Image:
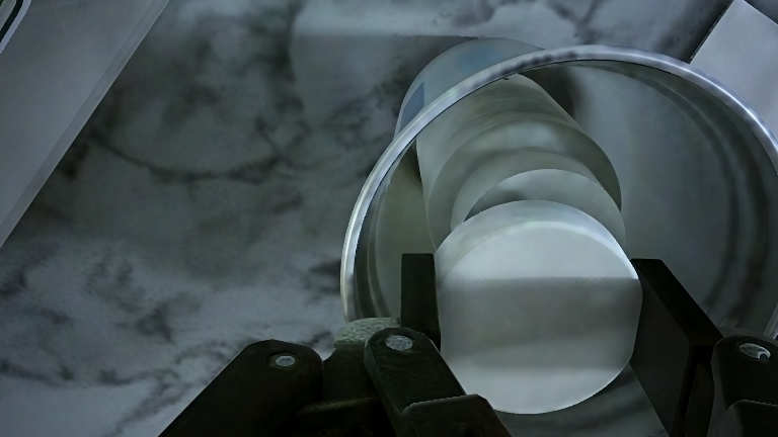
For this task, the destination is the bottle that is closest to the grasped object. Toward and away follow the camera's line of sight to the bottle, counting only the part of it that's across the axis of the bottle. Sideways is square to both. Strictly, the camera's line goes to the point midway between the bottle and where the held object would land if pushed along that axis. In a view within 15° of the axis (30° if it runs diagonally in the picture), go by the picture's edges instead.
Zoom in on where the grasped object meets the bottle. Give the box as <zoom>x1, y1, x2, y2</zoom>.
<zoom>300, 7, 730, 437</zoom>
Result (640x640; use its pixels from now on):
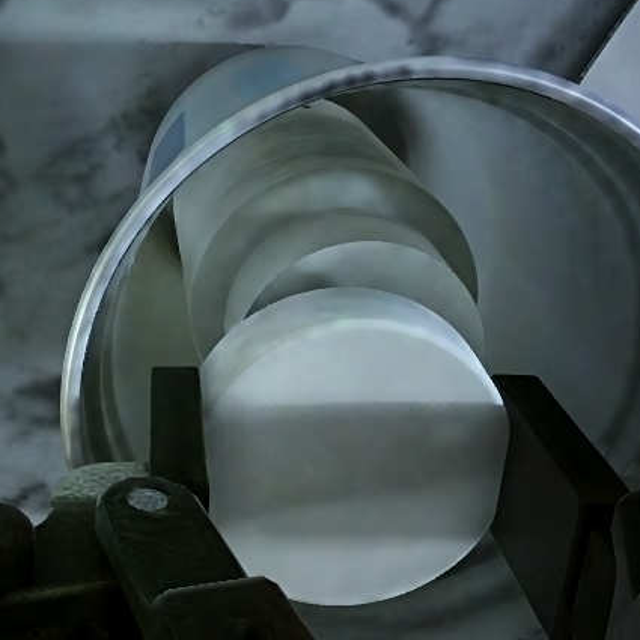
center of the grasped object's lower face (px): (334, 429)
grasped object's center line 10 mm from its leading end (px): (346, 461)
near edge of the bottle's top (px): (312, 251)
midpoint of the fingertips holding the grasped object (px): (333, 423)
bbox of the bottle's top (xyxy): [233, 241, 485, 470]
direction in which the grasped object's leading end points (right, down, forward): [0.00, -0.37, 0.93]
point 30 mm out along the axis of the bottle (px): (402, 450)
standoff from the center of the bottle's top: 13.1 mm
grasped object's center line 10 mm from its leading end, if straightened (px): (347, 462)
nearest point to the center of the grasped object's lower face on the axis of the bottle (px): (376, 396)
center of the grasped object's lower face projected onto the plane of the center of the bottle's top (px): (320, 392)
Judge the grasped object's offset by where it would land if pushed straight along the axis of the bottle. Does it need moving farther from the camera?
No.
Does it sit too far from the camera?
Yes.
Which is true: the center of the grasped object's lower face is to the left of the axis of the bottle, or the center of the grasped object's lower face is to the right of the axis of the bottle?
left
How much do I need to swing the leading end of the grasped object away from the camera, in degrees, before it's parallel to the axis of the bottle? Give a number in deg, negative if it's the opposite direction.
0
